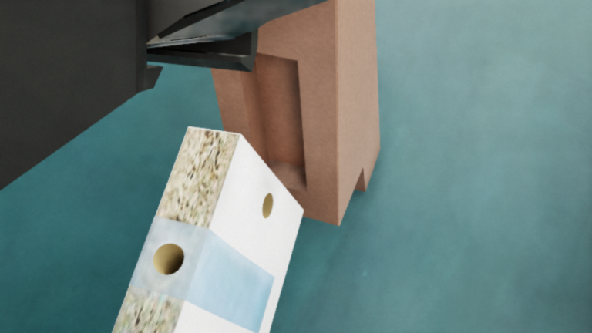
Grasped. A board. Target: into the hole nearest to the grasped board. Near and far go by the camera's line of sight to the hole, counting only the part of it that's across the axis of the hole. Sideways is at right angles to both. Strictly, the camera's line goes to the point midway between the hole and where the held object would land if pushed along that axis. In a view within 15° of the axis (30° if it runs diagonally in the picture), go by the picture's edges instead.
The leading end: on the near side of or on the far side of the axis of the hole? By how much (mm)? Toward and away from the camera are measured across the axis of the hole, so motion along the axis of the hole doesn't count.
1 mm to the far side
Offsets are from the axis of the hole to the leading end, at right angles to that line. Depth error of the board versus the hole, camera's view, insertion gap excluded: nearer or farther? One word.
farther
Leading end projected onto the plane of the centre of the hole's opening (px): [276, 130]
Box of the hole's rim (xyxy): [235, 48, 307, 192]
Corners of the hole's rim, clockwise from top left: [235, 48], [297, 60], [307, 192], [258, 179]
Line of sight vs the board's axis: 72°
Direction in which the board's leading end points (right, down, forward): [0.27, -0.90, 0.33]
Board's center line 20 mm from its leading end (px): [231, 238]
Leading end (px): [252, 172]
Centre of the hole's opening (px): [275, 127]
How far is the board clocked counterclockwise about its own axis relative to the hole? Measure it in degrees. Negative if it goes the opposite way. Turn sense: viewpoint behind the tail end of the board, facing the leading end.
8
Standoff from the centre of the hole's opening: 18 mm
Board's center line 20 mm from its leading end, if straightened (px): [223, 227]
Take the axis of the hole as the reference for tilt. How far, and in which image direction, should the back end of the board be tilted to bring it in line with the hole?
10° to the left
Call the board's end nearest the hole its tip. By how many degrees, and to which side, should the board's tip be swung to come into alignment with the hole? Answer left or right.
10 degrees, right
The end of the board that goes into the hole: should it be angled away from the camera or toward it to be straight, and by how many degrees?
Away from the camera, 16°
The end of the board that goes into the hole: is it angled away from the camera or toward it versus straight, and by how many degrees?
Toward the camera, 16°
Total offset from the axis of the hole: 1 mm
